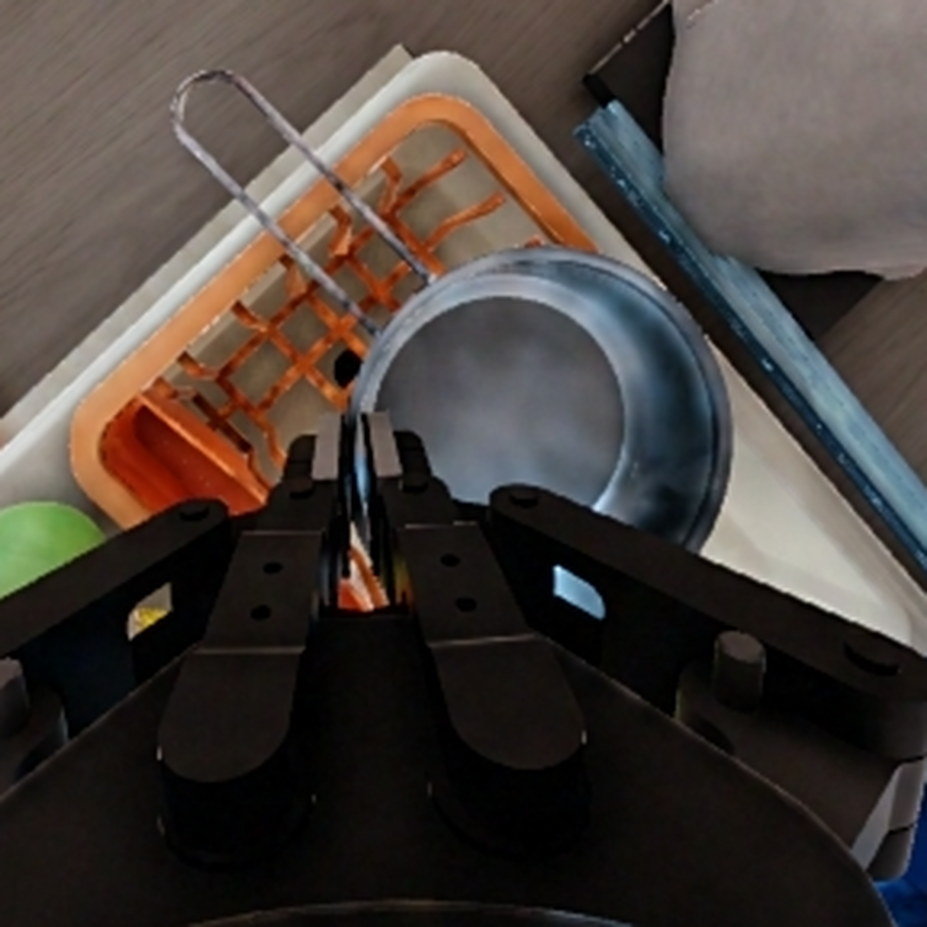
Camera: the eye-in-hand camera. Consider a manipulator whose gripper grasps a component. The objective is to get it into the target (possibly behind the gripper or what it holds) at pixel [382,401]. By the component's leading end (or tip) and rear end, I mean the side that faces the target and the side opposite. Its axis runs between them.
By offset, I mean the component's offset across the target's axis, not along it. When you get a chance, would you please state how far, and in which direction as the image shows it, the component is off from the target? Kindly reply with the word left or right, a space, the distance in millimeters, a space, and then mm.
right 32.9 mm
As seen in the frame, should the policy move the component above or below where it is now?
Above
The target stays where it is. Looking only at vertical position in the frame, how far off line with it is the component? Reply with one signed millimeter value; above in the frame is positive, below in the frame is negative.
-6.2 mm
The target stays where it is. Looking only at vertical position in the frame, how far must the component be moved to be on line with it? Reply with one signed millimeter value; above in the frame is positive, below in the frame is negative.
+6.2 mm
